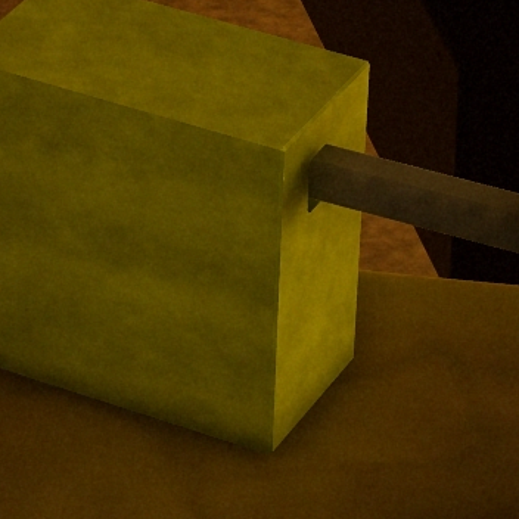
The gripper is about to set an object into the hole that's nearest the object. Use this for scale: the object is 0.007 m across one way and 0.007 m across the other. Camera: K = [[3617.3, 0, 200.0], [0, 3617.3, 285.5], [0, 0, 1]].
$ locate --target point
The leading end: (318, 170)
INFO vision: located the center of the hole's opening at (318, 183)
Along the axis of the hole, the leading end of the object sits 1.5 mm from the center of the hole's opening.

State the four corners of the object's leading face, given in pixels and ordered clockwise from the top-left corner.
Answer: (328, 141), (327, 179), (308, 200), (308, 162)

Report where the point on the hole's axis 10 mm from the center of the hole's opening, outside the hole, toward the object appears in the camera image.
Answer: (376, 200)

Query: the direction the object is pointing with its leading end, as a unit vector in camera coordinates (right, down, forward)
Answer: [-0.89, -0.25, 0.38]

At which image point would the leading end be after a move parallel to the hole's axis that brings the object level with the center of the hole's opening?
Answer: (309, 168)

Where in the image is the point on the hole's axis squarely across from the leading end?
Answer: (327, 186)

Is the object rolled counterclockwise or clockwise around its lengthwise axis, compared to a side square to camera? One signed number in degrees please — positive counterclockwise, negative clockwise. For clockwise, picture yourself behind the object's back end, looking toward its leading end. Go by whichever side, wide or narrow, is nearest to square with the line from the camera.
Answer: +35

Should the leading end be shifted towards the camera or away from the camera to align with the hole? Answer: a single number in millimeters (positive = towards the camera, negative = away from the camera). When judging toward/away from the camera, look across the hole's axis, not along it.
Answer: -6

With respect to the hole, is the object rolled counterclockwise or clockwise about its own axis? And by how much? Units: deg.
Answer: Counterclockwise, 2 deg

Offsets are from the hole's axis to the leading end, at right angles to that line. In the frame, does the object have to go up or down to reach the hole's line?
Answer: It has to go down in the frame.
